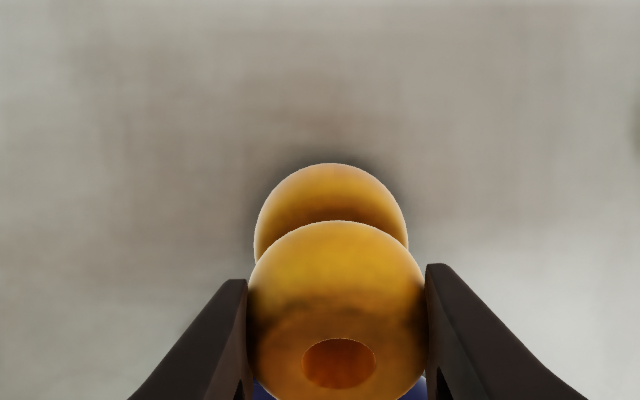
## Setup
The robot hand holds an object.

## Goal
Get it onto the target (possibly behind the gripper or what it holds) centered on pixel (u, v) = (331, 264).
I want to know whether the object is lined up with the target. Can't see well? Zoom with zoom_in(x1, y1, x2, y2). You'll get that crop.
zoom_in(190, 20, 570, 400)
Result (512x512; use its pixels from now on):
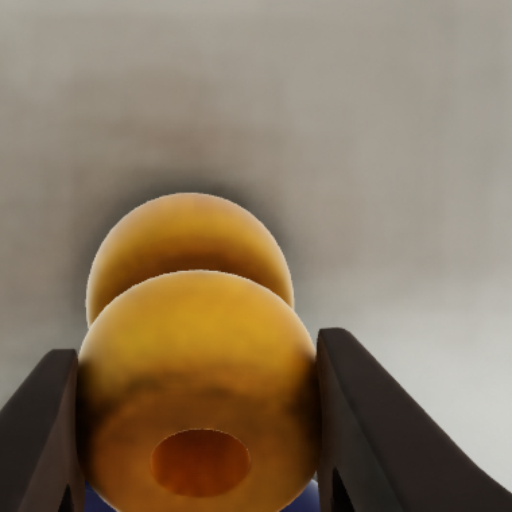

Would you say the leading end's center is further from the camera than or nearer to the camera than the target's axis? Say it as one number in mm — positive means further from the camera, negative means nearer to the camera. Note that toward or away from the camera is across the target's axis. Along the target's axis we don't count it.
-2.8

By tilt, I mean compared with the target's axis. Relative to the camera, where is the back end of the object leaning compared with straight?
Away from the camera

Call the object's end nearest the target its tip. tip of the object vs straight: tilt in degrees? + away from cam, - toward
-14°

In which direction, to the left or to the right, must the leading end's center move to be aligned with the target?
left

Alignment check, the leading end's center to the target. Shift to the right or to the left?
left

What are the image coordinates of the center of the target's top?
[190, 329]

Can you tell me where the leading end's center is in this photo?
[196, 347]

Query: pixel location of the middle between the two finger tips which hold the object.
[196, 382]

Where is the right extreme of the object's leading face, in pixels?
[303, 343]

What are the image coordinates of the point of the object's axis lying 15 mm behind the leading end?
[199, 440]

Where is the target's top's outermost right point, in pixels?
[287, 325]

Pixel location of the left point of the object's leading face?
[89, 351]

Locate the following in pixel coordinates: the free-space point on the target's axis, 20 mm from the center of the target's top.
[193, 409]

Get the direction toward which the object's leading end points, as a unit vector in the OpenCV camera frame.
[-0.01, -0.59, 0.81]

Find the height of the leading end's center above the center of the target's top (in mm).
10.5 mm

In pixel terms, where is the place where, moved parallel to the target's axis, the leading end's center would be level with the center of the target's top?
[194, 309]

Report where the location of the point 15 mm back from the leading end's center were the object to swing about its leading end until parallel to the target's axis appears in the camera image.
[199, 413]

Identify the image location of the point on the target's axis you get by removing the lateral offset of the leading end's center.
[192, 368]
